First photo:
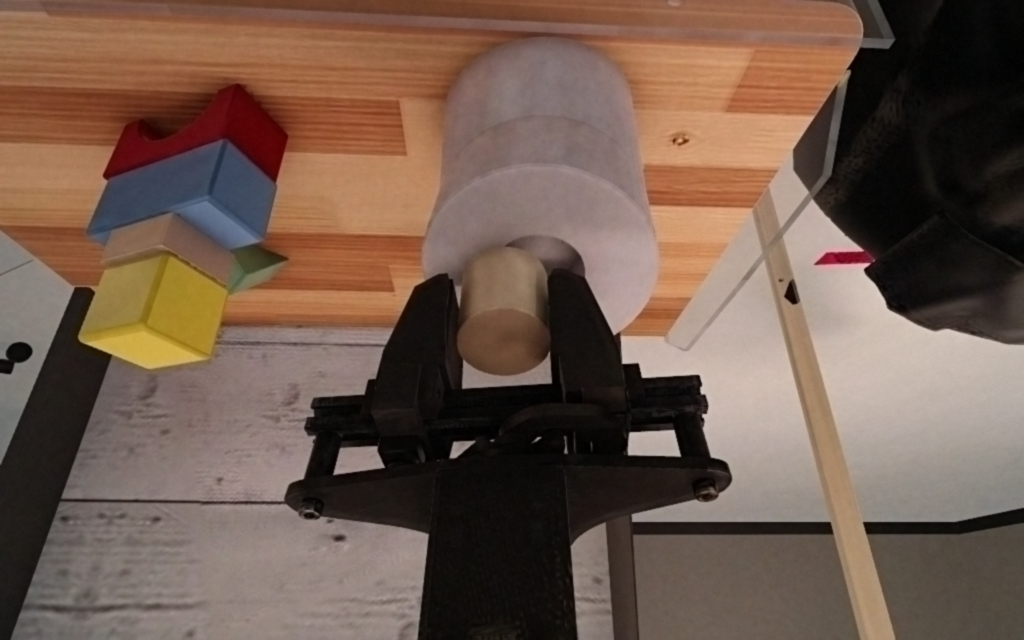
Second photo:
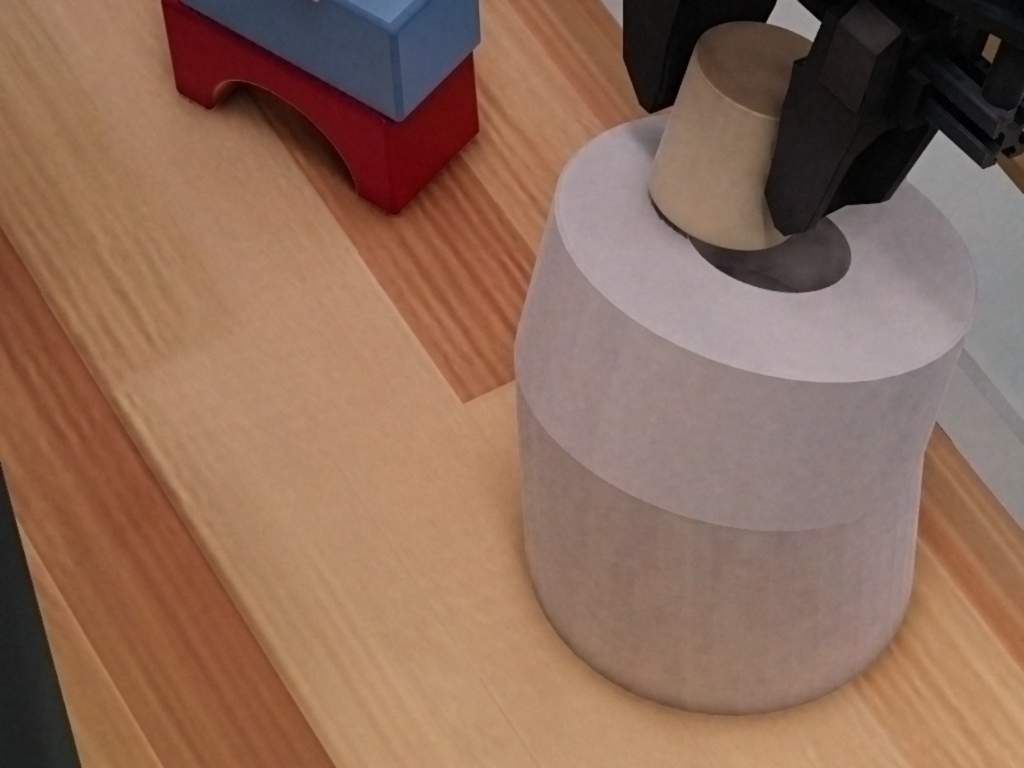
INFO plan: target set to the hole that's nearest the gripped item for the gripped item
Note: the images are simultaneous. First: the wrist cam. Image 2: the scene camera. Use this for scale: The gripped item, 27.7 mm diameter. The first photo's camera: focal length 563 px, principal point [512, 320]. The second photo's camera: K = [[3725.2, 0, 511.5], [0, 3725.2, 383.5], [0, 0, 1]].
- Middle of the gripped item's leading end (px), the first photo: [505, 280]
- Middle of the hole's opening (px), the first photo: [538, 273]
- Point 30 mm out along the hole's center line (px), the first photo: [535, 337]
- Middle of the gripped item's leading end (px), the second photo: [722, 200]
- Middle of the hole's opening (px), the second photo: [768, 239]
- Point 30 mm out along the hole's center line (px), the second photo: [812, 100]
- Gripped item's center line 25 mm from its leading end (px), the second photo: [764, 90]
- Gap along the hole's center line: 1.4 mm
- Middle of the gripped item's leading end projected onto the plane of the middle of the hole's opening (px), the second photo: [720, 206]
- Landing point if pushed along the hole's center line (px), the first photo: [505, 278]

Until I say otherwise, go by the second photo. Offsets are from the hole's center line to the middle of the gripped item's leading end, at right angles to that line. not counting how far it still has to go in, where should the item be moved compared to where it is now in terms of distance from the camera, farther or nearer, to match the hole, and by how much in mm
nearer, 5.5 mm

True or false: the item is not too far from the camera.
False

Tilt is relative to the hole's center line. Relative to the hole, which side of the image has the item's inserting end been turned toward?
Left

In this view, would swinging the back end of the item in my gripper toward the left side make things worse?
No

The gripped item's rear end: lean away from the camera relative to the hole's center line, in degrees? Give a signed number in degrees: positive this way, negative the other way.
-2

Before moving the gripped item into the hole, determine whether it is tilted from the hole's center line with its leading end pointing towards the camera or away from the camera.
Away
